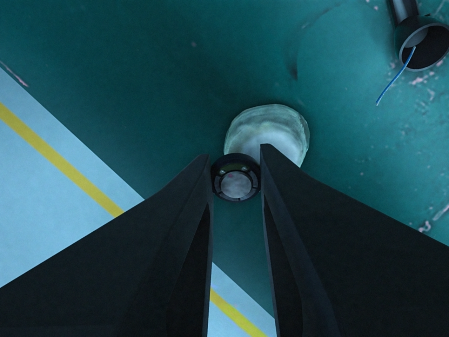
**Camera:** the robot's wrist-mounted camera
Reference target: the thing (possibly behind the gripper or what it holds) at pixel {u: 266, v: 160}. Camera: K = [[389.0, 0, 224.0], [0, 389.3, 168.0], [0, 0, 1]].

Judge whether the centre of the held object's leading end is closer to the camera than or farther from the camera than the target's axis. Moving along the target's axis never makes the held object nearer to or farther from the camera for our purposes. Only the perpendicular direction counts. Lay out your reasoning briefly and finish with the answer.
Leading end at (236, 175), target at (266, 160)
Gap along the axis ≈ 3.2 mm
Pushed straight on, it lands at (236, 170)
Its miss has a component of 7.8 px farther from the camera
Scale that way ≈ 2.92 px/mm
Offset = 7.8 / 2.92 = 2.7 mm
So: Farther
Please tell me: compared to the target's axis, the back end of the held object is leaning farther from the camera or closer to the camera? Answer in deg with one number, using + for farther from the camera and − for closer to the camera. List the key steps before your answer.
If it were straight, the held object would be seen about 31° from end-on
It's seen about 35° from end-on
Its back end leans 35 - 31 = 4° farther from the camera, so its leading end points closer to the camera
So: 4
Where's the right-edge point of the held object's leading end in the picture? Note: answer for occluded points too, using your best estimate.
(263, 174)
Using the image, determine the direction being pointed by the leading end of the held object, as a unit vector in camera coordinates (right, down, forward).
[0.02, -0.55, 0.83]
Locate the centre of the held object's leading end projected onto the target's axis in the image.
(267, 166)
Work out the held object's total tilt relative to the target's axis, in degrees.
3
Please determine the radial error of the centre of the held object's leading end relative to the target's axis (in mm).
9.6
